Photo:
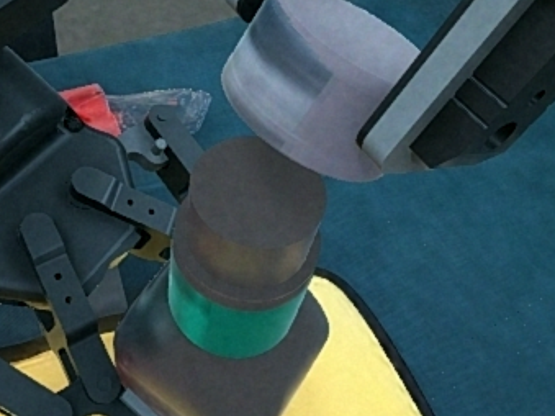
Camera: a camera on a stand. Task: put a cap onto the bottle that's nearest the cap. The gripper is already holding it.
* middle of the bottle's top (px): [257, 187]
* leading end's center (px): [304, 116]
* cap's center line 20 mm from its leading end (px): [359, 37]
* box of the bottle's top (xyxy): [189, 134, 326, 248]
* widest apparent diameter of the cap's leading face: 191 px
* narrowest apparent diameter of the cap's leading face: 80 px
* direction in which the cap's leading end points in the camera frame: [-0.40, 0.74, 0.54]
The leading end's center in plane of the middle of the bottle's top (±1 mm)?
no
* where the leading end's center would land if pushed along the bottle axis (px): [285, 173]
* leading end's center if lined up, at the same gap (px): [272, 130]
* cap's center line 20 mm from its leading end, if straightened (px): [326, 44]
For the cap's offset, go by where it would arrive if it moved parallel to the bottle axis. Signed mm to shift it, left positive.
5.3 mm
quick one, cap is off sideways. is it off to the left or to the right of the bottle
to the right
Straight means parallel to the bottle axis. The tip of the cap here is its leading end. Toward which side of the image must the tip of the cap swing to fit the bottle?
Right
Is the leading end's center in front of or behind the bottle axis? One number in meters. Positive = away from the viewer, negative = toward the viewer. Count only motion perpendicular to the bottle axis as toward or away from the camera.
0.0063
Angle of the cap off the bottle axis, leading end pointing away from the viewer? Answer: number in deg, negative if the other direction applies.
-21
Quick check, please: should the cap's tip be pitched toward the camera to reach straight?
No
